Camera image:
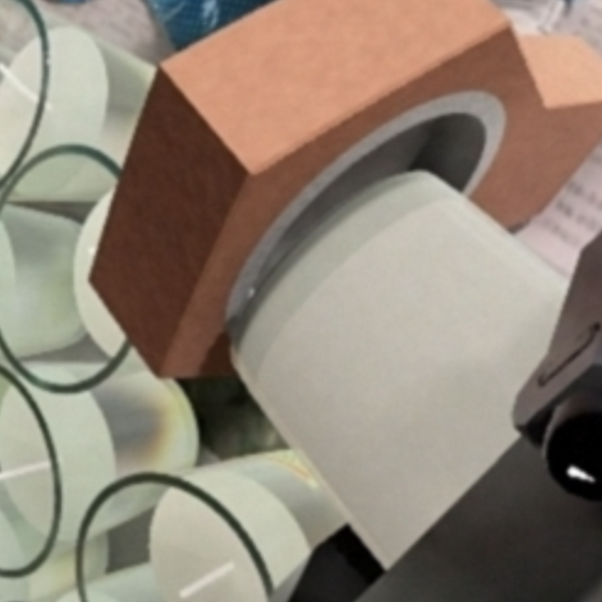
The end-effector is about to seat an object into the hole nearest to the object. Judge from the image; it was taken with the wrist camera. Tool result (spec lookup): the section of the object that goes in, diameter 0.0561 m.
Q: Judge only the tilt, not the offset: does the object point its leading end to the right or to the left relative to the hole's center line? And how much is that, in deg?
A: 2° left
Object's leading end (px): (333, 269)
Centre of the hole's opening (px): (372, 228)
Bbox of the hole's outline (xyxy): [248, 113, 486, 331]
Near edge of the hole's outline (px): (336, 177)
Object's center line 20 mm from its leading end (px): (403, 343)
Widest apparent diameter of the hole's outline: 305 px
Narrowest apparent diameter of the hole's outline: 104 px
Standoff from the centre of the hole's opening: 2.2 mm
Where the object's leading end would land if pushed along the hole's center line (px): (326, 261)
